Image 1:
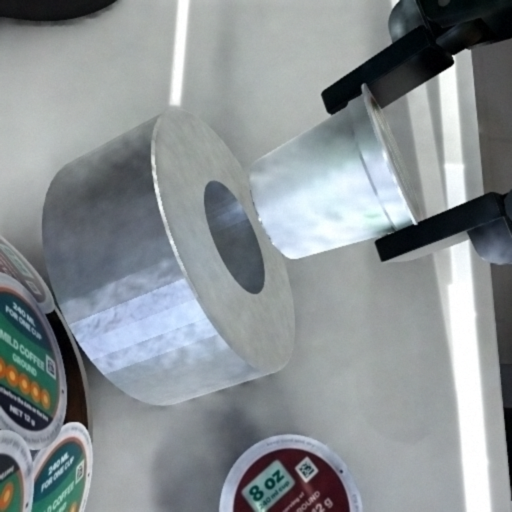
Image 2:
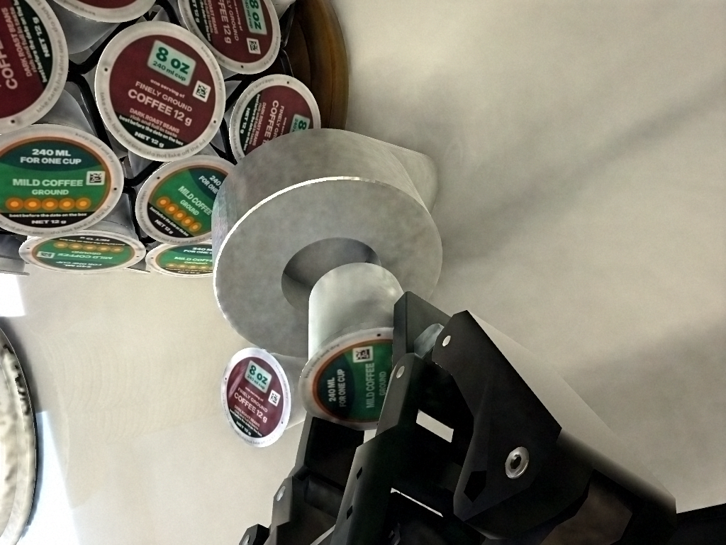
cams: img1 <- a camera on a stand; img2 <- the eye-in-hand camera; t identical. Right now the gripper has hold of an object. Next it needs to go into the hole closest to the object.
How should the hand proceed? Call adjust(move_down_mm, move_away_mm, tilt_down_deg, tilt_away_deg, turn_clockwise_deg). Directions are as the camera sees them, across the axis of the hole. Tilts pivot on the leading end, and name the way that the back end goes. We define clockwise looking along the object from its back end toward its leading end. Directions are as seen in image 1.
adjust(3.1, -5.8, 0, 4, 0)

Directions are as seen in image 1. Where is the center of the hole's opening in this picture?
[236, 236]

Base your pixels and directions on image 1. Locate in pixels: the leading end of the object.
[272, 211]

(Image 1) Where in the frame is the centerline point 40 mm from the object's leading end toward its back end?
[382, 164]

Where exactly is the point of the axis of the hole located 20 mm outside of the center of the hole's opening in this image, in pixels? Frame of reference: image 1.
[289, 214]

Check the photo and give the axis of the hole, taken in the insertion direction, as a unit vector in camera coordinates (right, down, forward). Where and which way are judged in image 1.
[-0.88, 0.35, 0.32]

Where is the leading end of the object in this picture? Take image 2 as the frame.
[354, 296]

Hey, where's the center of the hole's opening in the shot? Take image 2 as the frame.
[332, 279]

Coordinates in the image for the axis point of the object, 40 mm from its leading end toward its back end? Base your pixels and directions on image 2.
[372, 373]

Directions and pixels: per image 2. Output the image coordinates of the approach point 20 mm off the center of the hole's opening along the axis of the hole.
[341, 312]

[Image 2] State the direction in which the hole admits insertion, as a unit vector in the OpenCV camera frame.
[-0.21, -0.62, 0.75]

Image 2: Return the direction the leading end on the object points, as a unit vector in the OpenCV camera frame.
[-0.16, -0.62, 0.77]

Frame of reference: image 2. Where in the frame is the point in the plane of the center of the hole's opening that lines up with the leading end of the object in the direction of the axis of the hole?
[348, 274]

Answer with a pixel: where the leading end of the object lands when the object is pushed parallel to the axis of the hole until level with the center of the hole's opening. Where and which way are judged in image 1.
[238, 226]

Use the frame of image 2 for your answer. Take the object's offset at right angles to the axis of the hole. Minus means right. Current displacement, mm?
-6.6 mm
